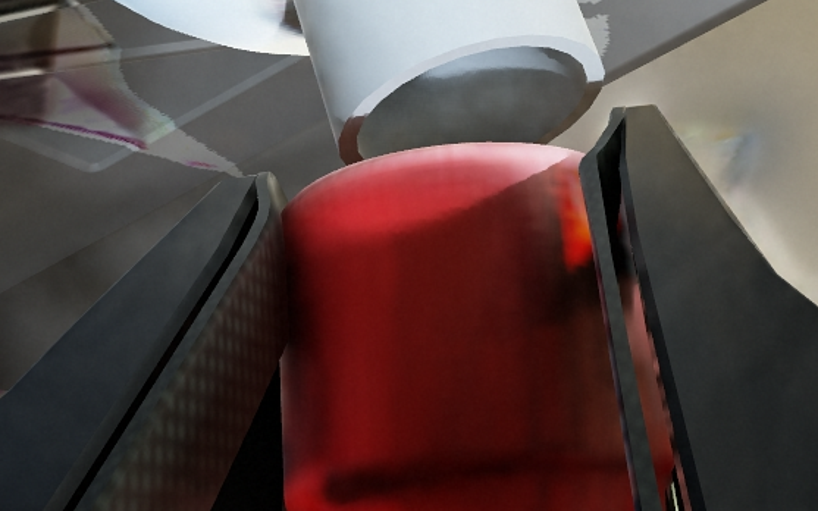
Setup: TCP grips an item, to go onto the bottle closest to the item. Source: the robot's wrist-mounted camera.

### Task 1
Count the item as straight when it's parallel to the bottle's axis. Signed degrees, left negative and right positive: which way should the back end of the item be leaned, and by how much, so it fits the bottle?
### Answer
+13°
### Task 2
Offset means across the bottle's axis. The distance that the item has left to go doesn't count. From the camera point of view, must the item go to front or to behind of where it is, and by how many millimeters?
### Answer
To behind, 0.6 mm
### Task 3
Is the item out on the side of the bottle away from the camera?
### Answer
No
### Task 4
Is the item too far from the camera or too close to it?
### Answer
Too close to the camera, by 0.6 mm.
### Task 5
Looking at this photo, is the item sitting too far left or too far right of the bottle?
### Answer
It's sitting too far left.
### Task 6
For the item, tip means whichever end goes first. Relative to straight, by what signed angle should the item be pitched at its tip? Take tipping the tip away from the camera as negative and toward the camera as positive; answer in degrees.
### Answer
-4°
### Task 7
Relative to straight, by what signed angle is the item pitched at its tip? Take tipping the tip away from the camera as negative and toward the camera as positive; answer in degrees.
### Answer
+4°
